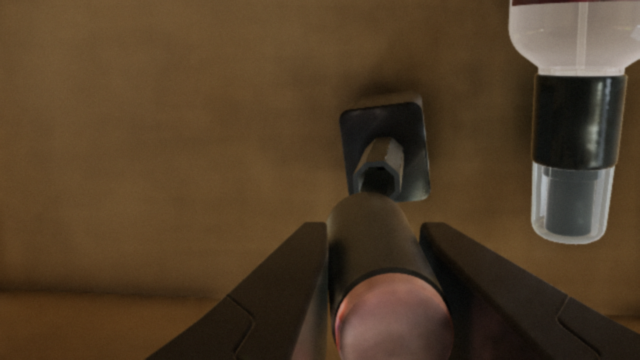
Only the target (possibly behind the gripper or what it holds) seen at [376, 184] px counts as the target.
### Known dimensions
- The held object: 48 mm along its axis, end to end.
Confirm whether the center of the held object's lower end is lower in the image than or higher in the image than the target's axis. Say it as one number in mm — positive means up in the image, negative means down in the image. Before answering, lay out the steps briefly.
Leading end at (366, 233), target at (376, 184)
Gap along the axis ≈ 36.1 mm
Pushed straight on, it lands at (377, 190)
Its miss has a component of 5.7 px down in the image
Scale that way ≈ 3.75 px/mm
Offset = 5.7 / 3.75 = 1.5 mm
Answer: -1.5

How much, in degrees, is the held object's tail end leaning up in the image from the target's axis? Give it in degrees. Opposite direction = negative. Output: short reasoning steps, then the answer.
Leading end at (366, 233)
30 mm back along its center line: (382, 289)
If it were straight, that would be at (350, 292)
The difference has a component of 3.7 px up in the image
At about 6.01 px/mm, that's 3.7 / 6.01 = 0.6 mm
Its tail end leans asin(0.6 / 30) = 1° that way, so its leading end points down in the image
Answer: 1

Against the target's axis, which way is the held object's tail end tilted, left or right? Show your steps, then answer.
Leading end at (366, 233)
30 mm back along its center line: (382, 289)
If it were straight, that would be at (350, 292)
The difference has a component of 30.9 px right
At about 6.45 px/mm, that's 30.9 / 6.45 = 4.8 mm
Its tail end leans asin(4.8 / 30) = 9° that way, so its leading end points left
Answer: Right
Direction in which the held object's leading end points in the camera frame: [-0.01, -0.21, 0.98]
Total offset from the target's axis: 1.6 mm
